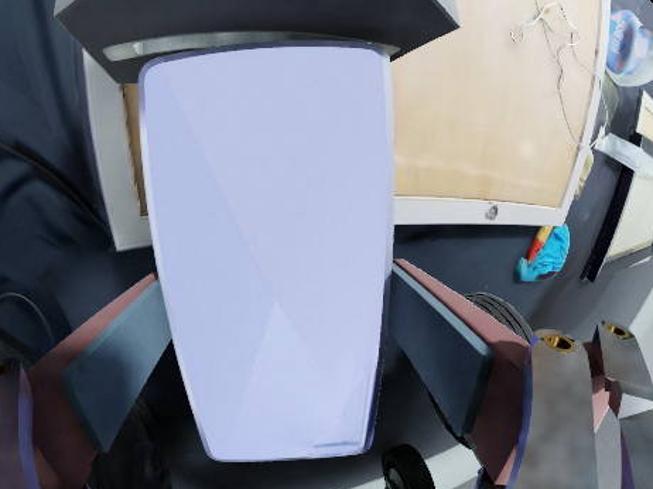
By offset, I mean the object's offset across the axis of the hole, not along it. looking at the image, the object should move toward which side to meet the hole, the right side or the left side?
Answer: the left side

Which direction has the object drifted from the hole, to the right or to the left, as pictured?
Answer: It has drifted to the right.

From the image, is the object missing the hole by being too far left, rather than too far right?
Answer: No

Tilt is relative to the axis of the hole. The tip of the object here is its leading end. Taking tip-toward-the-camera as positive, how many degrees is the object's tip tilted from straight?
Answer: 2 degrees

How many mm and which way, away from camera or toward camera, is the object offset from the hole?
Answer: 4.0 mm toward the camera.

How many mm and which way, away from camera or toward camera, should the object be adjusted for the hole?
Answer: 4.0 mm away from the camera.

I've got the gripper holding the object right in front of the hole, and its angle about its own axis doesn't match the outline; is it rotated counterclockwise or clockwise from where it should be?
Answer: It's rotated 12° counterclockwise from where it should be.
